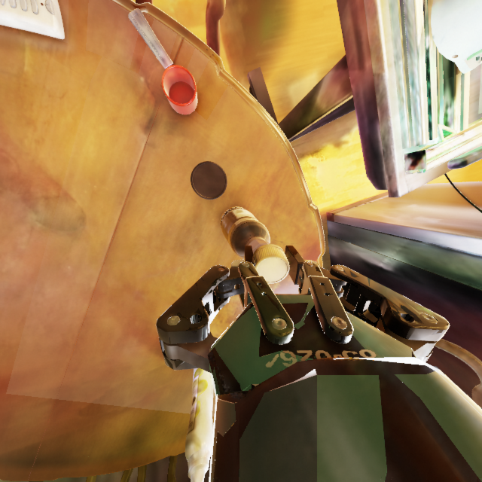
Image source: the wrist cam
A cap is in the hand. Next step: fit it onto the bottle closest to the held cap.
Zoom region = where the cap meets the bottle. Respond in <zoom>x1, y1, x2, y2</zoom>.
<zoom>220, 210, 320, 310</zoom>
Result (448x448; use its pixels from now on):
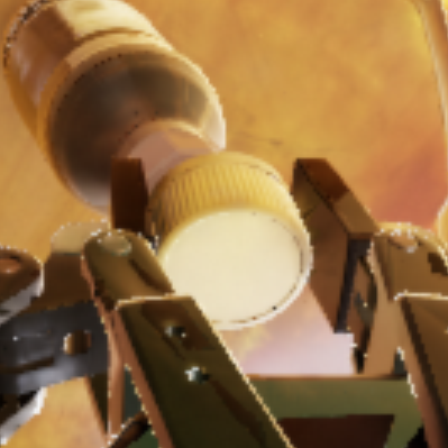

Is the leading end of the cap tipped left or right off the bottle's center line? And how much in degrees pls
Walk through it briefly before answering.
Leading end at [217, 216]
20 mm back along its center line: [233, 273]
If it were straight, that would be at [250, 254]
The difference has a component of 15.0 px left
At about 4.81 px/mm, that's 15.0 / 4.81 = 3.1 mm
Its back end leans asin(3.1 / 20) = 9° that way, so its leading end points right
Final answer: 9° right

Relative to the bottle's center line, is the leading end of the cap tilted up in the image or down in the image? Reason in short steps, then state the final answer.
Leading end at [217, 216]
20 mm back along its center line: [233, 273]
If it were straight, that would be at [250, 254]
The difference has a component of 19.0 px down in the image
At about 4.6 px/mm, that's 19.0 / 4.6 = 4.1 mm
Its back end leans asin(4.1 / 20) = 12° that way, so its leading end points up in the image
Final answer: up

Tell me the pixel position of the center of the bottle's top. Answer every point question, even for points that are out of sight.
[192, 202]

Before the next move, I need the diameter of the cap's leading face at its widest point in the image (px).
150

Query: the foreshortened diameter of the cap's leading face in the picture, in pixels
122

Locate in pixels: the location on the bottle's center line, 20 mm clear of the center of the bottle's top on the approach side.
[221, 237]

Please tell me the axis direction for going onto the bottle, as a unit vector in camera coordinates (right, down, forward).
[-0.17, -0.28, 0.95]

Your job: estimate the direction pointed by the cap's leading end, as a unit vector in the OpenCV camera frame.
[-0.01, -0.47, 0.88]

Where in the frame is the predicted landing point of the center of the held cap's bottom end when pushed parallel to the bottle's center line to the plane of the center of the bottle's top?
[207, 204]
